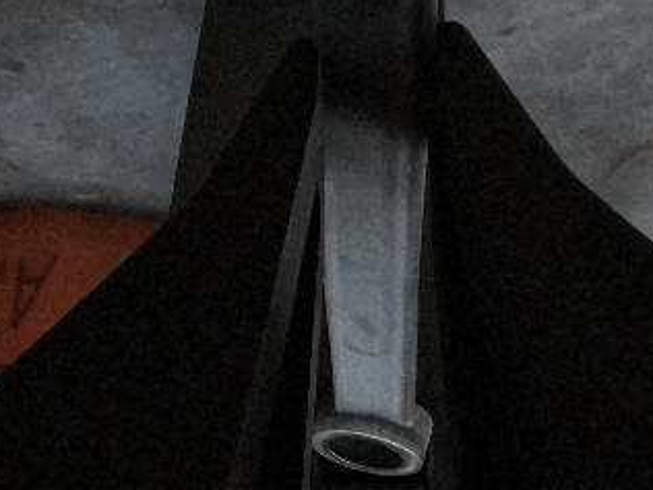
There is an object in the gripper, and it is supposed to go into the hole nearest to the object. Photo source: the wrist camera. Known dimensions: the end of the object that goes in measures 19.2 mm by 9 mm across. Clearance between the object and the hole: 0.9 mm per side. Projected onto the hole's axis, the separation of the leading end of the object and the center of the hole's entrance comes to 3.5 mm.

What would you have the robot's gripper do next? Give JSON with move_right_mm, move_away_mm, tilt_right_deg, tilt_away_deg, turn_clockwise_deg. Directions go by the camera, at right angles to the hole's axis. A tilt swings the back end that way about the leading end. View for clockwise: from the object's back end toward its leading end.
{"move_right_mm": 0.3, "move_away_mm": 0.1, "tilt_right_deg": 0, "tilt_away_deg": 0, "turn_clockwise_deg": -13}
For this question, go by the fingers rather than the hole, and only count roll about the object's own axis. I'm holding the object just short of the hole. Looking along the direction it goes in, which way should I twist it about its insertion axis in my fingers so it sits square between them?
Counterclockwise
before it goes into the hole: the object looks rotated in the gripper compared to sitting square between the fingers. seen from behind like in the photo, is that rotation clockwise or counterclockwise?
clockwise
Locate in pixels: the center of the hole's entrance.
(373, 457)
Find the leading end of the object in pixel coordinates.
(371, 451)
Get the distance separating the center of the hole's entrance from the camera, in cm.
20.9 cm
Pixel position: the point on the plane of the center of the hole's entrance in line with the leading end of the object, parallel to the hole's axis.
(371, 457)
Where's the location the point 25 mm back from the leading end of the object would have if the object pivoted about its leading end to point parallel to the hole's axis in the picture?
(371, 399)
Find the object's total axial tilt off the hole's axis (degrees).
0
